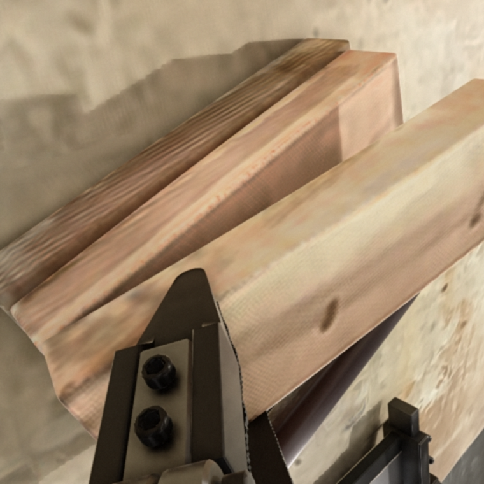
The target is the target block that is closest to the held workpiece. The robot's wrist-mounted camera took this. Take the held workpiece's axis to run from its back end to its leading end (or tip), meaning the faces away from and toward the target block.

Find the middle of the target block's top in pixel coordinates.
(273, 224)

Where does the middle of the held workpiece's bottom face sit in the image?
(310, 244)

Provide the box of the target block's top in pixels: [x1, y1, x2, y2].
[34, 50, 408, 435]

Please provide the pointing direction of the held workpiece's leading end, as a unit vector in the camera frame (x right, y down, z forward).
[-0.51, -0.36, 0.78]

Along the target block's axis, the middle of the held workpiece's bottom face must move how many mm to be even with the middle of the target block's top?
15 mm

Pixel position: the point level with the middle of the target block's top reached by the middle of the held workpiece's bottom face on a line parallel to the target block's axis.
(276, 229)

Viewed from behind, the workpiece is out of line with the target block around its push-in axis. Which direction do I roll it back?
Counterclockwise

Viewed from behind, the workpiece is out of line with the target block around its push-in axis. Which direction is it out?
Clockwise

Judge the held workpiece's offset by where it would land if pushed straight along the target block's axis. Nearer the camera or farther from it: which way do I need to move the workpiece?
Nearer the camera.

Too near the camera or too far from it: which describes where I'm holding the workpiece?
Too far from it.

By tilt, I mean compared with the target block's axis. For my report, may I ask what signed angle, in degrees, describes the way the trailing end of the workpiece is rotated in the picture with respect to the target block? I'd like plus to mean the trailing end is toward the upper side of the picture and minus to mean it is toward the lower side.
-4.7°

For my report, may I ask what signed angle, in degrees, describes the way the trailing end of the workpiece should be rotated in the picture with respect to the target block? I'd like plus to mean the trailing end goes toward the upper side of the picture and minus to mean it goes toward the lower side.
+4.7°

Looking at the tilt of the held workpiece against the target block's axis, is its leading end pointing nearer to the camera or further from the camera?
Further

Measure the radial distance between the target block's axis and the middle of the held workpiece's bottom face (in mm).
2 mm
